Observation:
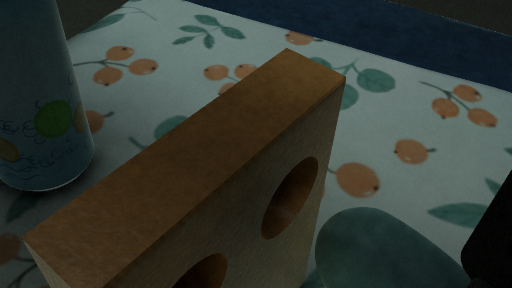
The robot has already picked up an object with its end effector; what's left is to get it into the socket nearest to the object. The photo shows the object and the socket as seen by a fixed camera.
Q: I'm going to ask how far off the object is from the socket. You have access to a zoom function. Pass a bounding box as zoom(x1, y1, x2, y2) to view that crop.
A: zoom(250, 68, 470, 288)
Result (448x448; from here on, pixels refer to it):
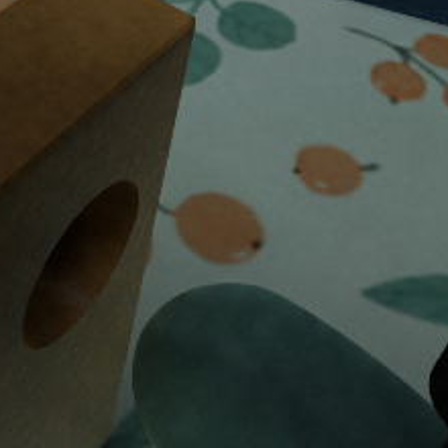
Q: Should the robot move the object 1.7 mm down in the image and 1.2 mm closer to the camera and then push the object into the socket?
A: No. That move goes the wrong way. Swing the object's rear end 3° up in the image and 6° farther from the camera, pivoting on its leading end. Shift the object 1.7 mm up in the image and 1.2 mm closer to the camera. Then slide it straight in.
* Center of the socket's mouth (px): (83, 266)
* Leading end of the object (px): (152, 324)
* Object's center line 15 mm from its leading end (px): (227, 380)
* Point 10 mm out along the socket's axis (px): (132, 298)
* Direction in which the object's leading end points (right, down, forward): [-0.70, -0.49, 0.53]
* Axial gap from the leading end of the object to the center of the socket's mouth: 14.8 mm
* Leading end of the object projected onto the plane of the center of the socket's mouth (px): (79, 276)
